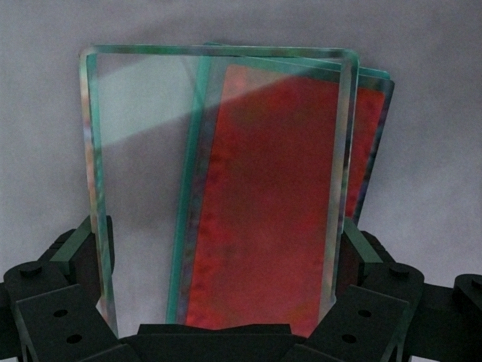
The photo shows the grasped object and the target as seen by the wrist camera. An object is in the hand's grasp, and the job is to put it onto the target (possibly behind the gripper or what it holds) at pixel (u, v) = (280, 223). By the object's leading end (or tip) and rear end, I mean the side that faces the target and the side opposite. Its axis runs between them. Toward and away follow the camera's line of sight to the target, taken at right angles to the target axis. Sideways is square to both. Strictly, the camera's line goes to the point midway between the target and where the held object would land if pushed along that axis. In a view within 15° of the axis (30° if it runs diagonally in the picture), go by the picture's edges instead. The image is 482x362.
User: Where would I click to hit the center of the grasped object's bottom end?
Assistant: (218, 246)

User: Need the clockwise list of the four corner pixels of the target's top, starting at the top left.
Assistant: (217, 49), (401, 82), (324, 346), (170, 351)

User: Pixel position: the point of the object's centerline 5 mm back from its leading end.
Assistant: (217, 253)

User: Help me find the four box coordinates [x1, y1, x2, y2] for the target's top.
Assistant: [170, 49, 401, 351]

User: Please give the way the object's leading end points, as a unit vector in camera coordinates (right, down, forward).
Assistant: [-0.04, -0.32, 0.95]

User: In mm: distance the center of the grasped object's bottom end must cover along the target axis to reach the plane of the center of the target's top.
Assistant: 19.6 mm

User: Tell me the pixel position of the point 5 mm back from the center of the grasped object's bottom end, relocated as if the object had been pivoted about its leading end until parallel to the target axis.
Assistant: (221, 253)

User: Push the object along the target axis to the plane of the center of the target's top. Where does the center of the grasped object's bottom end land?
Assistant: (208, 221)

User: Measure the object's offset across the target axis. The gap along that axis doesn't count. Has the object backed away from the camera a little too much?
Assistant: No

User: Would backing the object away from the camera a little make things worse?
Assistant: No

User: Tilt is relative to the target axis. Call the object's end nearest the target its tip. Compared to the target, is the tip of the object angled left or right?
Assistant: Right.

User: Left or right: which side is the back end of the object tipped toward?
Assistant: Left

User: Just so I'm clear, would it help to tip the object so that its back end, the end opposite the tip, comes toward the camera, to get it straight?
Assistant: No

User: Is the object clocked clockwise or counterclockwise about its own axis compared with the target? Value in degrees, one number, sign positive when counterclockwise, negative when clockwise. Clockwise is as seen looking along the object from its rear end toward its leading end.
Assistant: 9

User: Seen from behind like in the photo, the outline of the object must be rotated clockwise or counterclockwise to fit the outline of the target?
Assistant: clockwise
